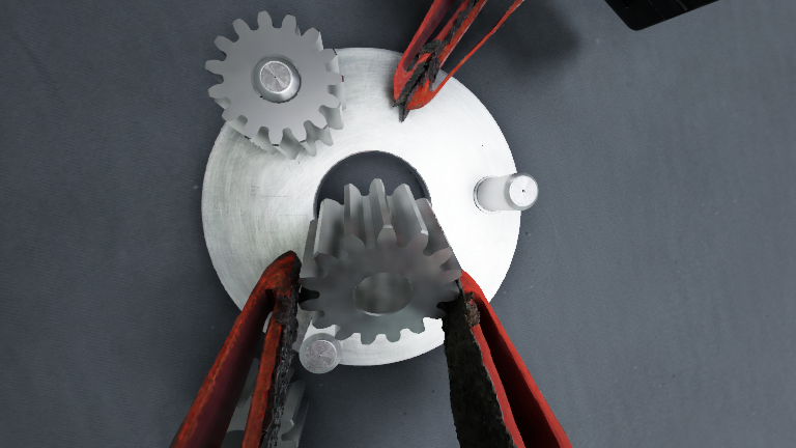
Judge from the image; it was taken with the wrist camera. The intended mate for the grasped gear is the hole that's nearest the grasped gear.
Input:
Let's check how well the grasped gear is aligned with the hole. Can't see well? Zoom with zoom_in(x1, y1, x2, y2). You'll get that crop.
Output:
zoom_in(240, 100, 520, 380)
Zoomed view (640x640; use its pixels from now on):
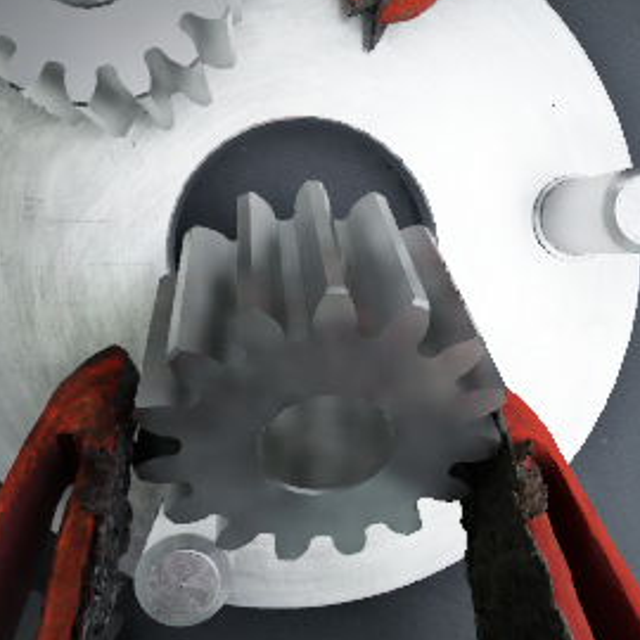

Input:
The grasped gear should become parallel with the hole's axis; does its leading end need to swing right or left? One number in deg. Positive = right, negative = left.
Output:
1

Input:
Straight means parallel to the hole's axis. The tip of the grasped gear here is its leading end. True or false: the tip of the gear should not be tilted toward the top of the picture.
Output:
True

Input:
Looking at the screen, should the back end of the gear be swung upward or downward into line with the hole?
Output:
upward

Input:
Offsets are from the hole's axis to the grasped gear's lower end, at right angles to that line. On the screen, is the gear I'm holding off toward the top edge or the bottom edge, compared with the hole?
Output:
bottom

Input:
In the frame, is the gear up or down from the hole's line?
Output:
It's down from the line in the frame.

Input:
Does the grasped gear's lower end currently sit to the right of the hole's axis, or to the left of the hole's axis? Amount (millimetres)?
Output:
Left, 1.7 mm

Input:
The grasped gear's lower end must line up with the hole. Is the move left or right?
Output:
Right

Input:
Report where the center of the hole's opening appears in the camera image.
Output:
(306, 253)

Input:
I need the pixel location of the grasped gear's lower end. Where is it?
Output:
(308, 315)

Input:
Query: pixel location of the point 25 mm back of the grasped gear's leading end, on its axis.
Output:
(326, 445)

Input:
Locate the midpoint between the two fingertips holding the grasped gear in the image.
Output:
(303, 396)

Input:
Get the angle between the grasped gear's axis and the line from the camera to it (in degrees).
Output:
36 degrees

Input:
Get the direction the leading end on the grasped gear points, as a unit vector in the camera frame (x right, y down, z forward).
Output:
[-0.15, -0.55, 0.82]

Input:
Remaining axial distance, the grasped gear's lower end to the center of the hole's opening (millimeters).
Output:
Can't tell exactly when looking along the axis: about 25 to 38 mm. A side view would settle it.

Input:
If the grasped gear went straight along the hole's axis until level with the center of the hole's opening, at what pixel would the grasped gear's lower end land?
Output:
(297, 301)

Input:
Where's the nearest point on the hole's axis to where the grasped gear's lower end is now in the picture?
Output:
(319, 252)
